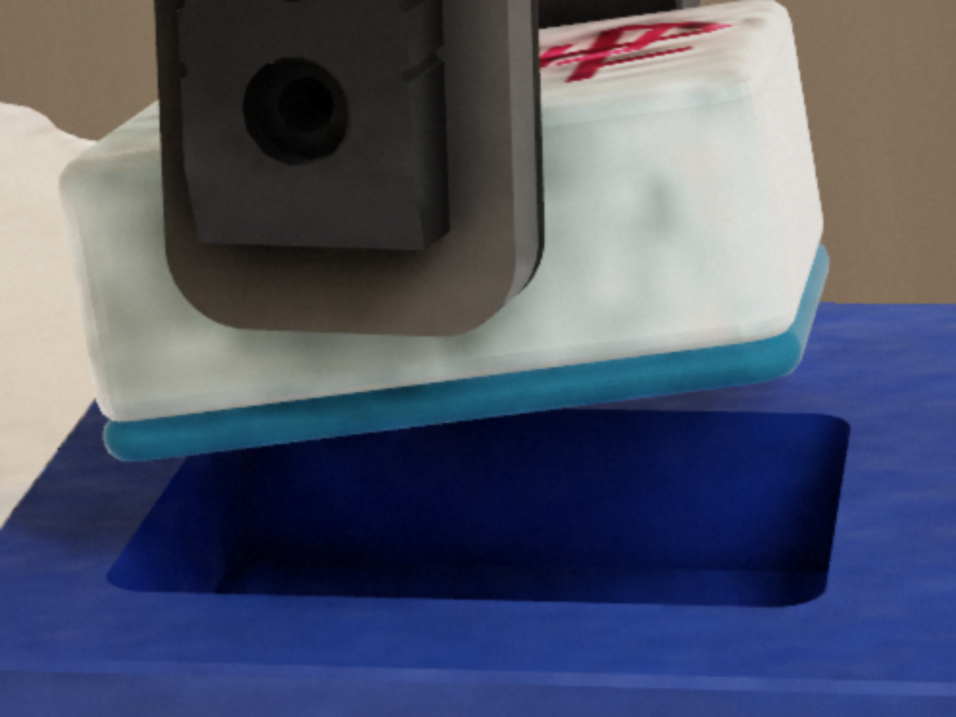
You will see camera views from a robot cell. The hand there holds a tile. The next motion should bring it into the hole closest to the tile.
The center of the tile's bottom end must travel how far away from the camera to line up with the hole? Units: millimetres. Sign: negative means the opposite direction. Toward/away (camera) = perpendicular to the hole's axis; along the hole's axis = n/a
-0.5
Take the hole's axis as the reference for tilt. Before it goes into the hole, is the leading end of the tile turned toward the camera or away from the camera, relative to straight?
toward
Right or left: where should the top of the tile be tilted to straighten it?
right
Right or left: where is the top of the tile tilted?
left
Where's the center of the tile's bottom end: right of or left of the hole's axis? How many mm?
left, 0.2 mm
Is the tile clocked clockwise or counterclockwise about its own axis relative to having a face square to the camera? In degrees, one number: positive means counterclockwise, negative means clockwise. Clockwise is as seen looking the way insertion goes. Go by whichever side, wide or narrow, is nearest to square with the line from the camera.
-12
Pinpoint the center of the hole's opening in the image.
(502, 499)
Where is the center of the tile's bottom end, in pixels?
(492, 366)
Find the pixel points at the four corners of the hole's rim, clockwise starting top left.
(221, 402), (875, 414), (816, 608), (96, 590)
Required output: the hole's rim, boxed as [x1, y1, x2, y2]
[96, 402, 875, 608]
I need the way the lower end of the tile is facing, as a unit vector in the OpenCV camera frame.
[0.16, 0.98, 0.14]
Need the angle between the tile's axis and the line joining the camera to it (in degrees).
79°
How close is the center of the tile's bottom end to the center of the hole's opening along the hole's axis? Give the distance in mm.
9.0 mm
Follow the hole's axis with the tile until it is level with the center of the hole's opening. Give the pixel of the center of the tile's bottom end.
(498, 496)
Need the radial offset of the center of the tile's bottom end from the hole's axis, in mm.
0.6 mm
